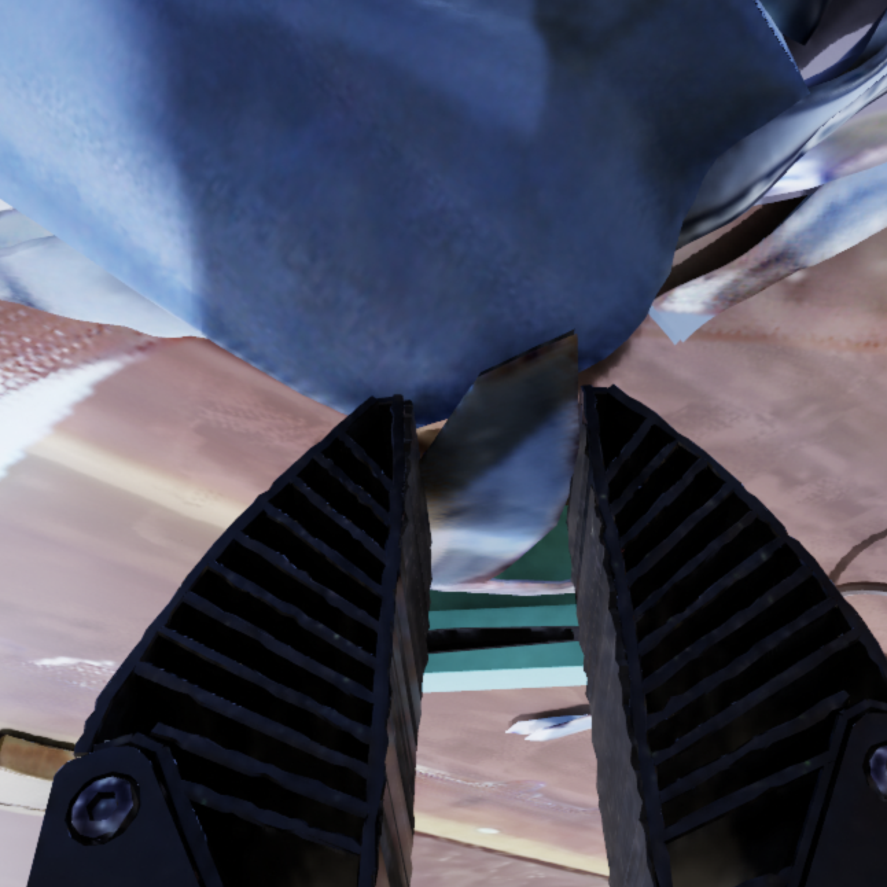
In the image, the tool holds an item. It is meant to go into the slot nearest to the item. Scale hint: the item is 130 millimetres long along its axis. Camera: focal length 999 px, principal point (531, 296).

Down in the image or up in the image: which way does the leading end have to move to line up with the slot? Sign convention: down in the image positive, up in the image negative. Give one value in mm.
9
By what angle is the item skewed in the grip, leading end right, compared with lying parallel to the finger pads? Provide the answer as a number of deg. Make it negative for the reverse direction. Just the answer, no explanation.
2
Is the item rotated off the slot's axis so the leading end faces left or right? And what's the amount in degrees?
1° left
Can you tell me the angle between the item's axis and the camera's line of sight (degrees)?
10
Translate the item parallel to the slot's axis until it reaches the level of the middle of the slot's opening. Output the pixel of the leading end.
(540, 593)
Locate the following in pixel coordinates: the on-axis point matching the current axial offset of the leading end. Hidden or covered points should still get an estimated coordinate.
(472, 636)
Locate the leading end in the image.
(540, 592)
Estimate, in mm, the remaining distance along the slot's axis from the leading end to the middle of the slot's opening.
Hard to tell from nearly end-on: about 0 to 16 mm. A look from the side would help.
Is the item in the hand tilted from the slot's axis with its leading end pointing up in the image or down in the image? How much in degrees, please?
1° up
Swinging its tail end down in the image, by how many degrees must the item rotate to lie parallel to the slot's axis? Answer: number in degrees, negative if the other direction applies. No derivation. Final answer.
-1
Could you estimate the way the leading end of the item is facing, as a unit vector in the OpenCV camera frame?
[0.01, 0.44, 0.90]
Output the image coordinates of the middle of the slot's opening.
(472, 638)
